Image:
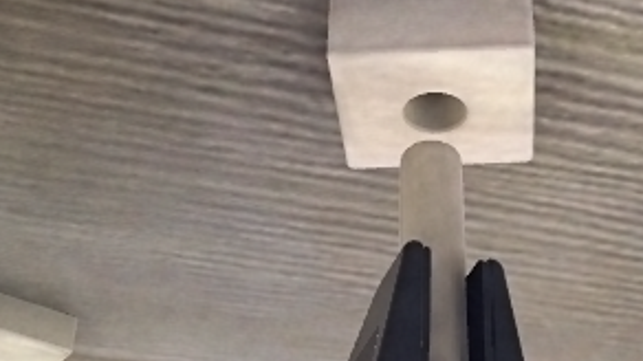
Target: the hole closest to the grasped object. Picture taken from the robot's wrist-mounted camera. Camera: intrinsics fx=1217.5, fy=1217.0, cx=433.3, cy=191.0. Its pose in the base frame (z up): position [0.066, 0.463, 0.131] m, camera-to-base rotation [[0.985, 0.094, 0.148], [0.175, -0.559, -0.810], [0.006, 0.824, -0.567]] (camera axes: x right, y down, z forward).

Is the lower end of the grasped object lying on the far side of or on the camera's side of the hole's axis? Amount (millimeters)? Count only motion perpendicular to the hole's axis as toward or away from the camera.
7 mm to the camera's side

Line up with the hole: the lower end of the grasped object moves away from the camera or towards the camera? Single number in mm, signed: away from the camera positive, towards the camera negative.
7

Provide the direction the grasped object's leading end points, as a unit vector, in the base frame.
[0.01, -0.12, -0.99]

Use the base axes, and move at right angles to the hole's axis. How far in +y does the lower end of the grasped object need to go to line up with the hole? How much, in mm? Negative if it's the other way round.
-7

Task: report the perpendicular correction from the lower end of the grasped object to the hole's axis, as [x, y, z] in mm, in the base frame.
[1.9, -6.7, 0.0]

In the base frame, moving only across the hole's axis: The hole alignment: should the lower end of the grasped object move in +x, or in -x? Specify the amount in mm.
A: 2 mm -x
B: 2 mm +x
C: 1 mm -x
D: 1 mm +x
B

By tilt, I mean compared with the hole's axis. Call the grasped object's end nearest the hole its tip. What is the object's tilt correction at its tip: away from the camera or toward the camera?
The tip needs 7° toward the camera.

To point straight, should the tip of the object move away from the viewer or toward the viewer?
toward
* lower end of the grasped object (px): [430, 159]
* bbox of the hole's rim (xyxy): [403, 94, 466, 134]
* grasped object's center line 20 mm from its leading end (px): [433, 270]
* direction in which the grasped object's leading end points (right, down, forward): [-0.02, -0.75, 0.66]
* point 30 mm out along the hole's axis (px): [436, 283]
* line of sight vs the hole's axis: 52°
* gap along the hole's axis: 13 mm
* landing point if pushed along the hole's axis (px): [430, 86]
